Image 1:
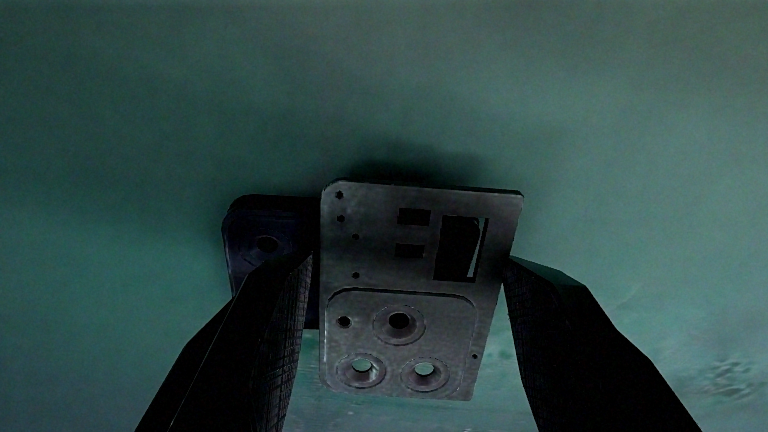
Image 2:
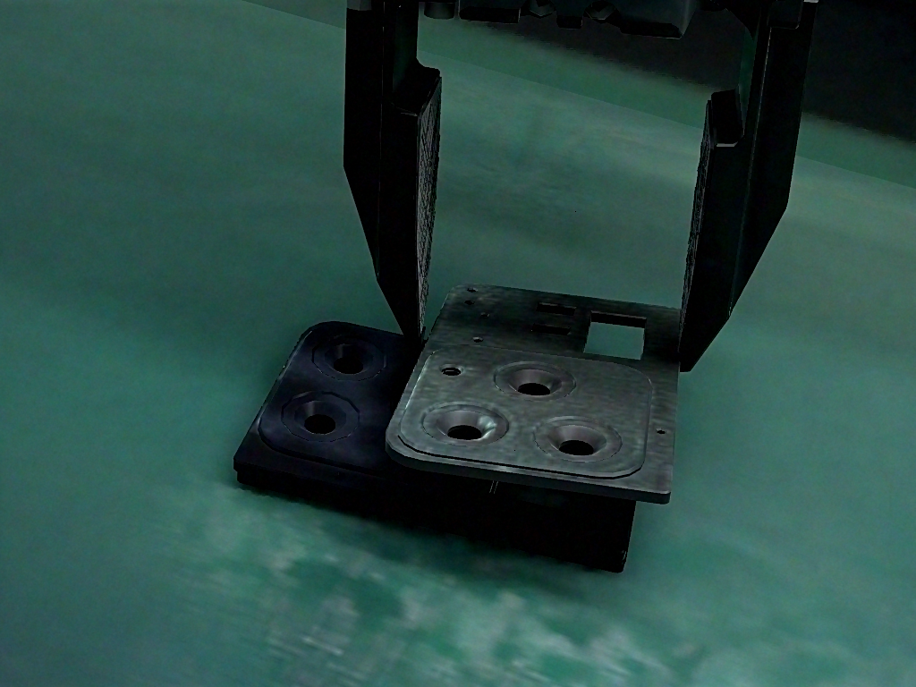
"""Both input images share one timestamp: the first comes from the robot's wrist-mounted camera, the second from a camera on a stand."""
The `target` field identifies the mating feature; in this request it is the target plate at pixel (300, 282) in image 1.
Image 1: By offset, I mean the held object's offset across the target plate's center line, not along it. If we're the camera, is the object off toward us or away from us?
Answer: toward us
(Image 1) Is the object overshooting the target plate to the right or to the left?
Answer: right
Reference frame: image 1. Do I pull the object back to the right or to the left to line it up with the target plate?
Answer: left
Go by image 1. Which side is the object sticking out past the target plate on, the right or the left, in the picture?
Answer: right
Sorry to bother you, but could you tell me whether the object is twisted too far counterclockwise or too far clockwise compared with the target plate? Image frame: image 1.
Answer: Counterclockwise
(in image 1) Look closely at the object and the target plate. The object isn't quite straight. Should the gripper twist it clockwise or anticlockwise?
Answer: clockwise
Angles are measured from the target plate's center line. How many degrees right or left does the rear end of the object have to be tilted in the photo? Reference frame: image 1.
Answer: 5° right.
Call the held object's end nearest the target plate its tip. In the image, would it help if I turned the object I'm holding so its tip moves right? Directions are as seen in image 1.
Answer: No
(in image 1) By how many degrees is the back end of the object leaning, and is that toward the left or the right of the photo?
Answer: 5°, toward the left.
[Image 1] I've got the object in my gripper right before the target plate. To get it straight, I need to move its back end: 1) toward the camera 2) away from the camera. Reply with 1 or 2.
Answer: 2
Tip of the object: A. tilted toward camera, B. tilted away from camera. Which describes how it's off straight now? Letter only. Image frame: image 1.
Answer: B
